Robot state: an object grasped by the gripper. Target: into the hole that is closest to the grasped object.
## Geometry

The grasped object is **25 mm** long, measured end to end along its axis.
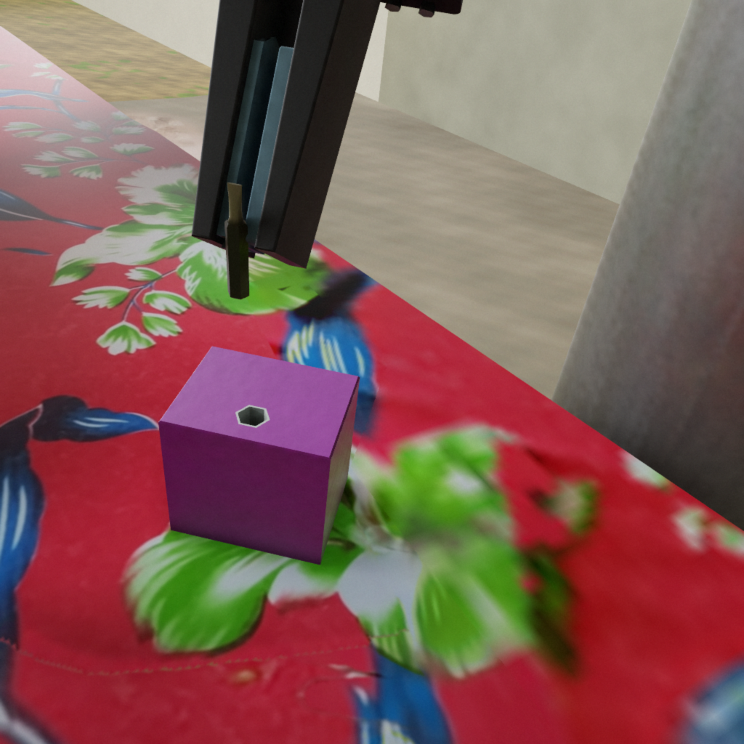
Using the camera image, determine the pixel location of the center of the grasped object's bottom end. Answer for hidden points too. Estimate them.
(238, 294)
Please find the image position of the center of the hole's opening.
(252, 416)
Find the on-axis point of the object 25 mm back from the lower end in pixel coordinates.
(234, 183)
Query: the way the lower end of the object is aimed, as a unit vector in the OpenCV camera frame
[-0.10, 0.75, 0.65]
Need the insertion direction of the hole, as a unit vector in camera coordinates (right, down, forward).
[-0.11, 0.79, 0.60]
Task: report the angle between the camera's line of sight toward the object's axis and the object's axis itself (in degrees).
55.1°
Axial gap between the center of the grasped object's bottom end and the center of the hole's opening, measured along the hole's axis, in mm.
34.0 mm
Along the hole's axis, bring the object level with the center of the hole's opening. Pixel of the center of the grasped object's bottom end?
(240, 416)
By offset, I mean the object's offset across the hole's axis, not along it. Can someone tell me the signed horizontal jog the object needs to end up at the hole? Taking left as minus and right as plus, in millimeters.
+2.8 mm
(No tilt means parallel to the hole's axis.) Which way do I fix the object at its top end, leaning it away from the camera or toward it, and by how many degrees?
Away from the camera, 3.9°
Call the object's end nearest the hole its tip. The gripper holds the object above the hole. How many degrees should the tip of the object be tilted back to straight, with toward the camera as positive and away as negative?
+3.9°
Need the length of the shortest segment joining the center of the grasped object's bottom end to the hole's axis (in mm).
2.8 mm
